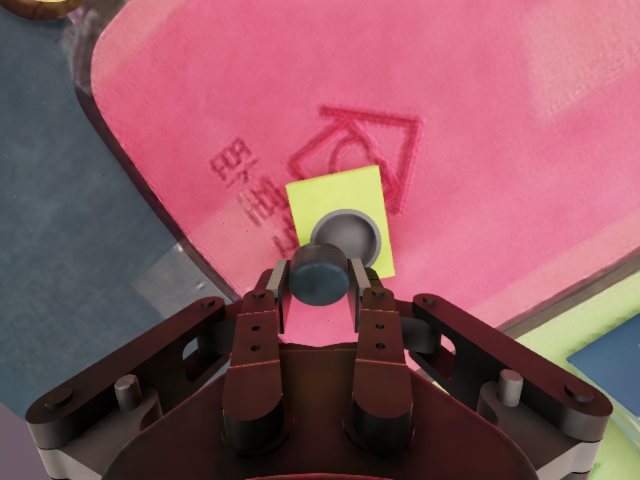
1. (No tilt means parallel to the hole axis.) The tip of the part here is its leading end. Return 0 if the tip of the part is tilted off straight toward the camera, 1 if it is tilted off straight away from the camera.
0

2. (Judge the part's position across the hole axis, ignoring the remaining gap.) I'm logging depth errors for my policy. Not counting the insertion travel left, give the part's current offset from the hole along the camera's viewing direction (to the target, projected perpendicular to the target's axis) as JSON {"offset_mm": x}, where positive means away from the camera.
{"offset_mm": 7}

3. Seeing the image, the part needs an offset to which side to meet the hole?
The right

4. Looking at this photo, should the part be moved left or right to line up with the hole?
It should be moved right.

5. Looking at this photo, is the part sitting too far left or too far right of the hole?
It's sitting too far left.
